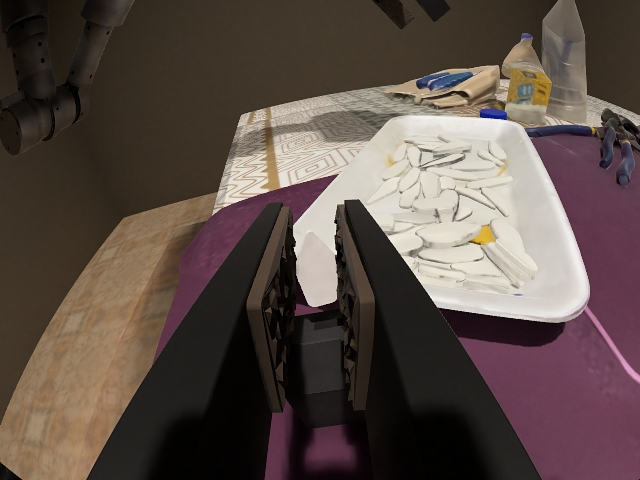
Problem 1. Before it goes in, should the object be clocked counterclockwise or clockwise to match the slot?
clockwise
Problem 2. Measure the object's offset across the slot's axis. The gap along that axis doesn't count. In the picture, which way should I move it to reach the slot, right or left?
right
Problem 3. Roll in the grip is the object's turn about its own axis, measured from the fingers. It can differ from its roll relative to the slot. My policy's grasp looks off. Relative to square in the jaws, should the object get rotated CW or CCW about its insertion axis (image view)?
CW
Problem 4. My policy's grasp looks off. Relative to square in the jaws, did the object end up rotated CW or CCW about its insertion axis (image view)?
CCW
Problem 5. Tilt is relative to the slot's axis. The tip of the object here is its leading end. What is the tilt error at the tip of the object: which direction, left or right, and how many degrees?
Left, 2°
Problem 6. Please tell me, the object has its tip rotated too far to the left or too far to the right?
Too far to the left.
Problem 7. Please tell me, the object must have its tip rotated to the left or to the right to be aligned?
To the right.
